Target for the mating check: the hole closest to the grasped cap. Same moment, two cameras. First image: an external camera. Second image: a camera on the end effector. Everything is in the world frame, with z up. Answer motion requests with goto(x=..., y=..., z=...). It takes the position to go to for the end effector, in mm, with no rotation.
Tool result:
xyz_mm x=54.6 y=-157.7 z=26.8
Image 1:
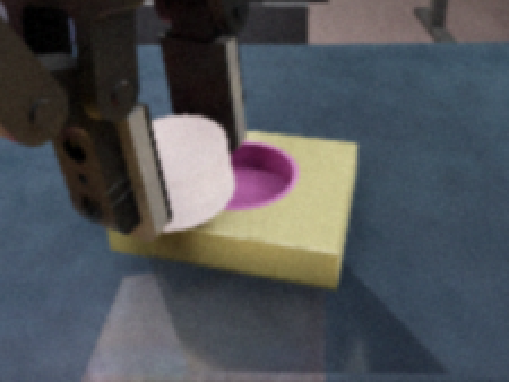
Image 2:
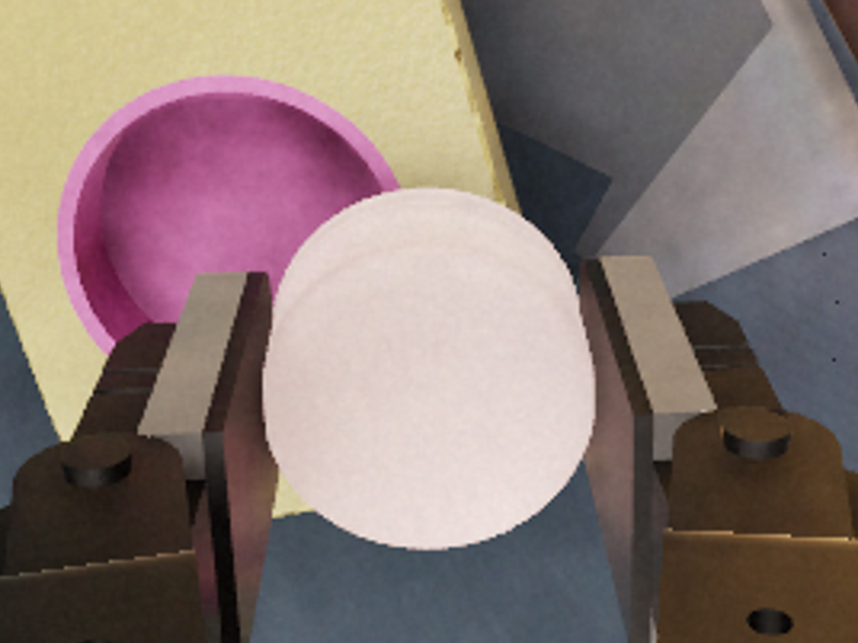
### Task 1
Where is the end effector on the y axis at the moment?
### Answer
-157.7
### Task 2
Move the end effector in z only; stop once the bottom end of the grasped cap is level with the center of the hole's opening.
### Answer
goto(x=54.6, y=-157.7, z=23.7)
